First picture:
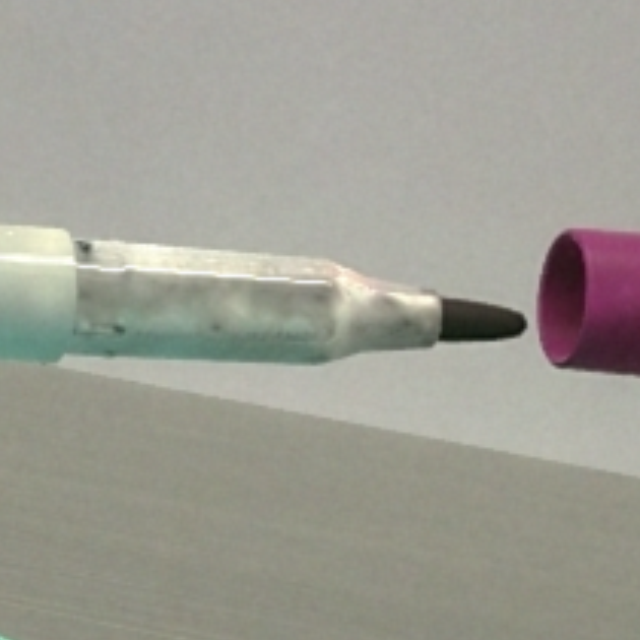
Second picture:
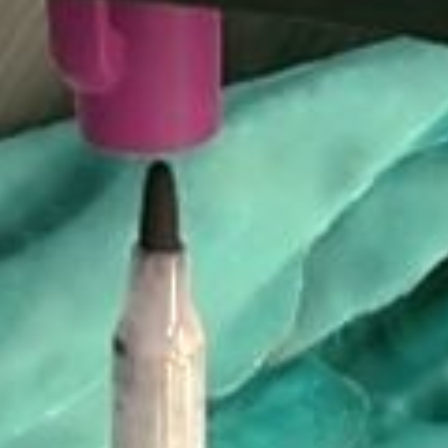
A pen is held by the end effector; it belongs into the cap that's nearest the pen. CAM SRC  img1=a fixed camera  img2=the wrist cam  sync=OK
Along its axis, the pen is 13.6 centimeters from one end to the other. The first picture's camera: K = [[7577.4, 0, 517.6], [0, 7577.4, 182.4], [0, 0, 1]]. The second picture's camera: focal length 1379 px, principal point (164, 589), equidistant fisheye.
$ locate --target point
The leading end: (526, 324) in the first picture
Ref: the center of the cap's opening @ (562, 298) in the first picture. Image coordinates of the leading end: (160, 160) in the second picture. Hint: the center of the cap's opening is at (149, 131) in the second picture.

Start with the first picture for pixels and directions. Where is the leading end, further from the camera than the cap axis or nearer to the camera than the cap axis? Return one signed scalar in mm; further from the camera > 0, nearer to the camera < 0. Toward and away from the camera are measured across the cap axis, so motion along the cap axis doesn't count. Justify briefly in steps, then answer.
The first picture: leading end at (526, 324), cap at (562, 298)
The second picture: leading end at (160, 160), cap at (149, 131)
Let g be the gap along the axis, d the offset away from the first picture's camera, and s the offset downward in the first picture
s ≈ 2.2 mm
In the first picture it looks 2.5 mm out along the axis: 0.93 g + 0.37 d = 2.5
In the second picture it looks 0.7 mm across the axis (right is positive): -0.9 d - 0.44 s = 0.7
Solving: g = 3.4 mm, d = -1.9 mm
Final answer: -1.9
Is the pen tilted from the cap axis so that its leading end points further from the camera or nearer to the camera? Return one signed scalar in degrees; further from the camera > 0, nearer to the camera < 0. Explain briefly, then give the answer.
If it were straight, the pen would be seen about 69° from end-on
It's seen about 72° from end-on
Its back end leans 72 - 69 = 3° further from the camera, so its leading end points nearer to the camera
Final answer: -3
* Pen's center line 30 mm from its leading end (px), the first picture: (144, 301)
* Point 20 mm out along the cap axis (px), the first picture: (315, 278)
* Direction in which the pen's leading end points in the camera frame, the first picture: [0.95, 0.06, 0.31]
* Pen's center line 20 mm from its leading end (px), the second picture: (157, 378)
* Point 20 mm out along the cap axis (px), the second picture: (161, 358)
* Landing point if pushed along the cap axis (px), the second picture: (158, 119)
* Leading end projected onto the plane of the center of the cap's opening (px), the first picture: (568, 328)
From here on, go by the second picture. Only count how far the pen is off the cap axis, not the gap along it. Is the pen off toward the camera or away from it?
away
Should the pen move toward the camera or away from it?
toward
